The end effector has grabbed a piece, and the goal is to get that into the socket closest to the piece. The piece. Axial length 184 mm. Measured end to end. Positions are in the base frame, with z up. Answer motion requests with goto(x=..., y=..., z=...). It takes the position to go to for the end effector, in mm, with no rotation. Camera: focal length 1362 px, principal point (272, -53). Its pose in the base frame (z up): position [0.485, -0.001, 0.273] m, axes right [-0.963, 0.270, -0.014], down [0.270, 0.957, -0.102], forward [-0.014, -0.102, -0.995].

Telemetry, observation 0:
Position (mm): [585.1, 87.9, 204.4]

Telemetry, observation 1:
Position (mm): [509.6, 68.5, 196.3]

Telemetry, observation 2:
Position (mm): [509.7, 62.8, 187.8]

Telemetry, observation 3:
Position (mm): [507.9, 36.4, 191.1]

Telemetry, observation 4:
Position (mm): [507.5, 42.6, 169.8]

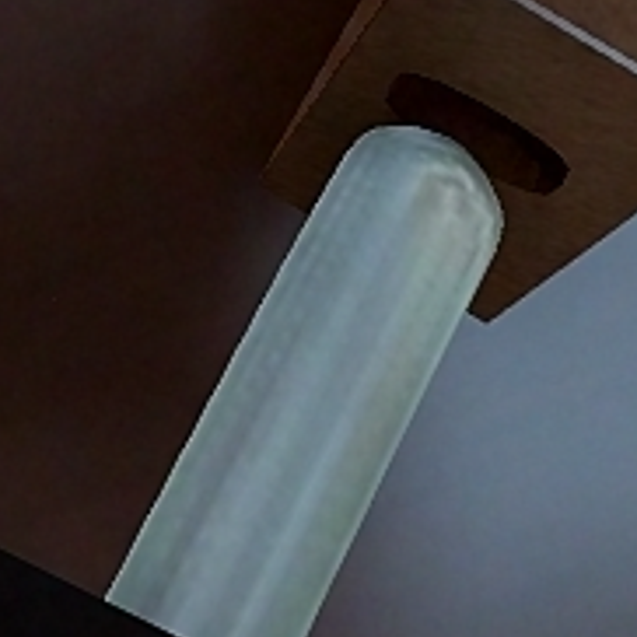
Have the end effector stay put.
goto(x=507.5, y=42.6, z=169.8)
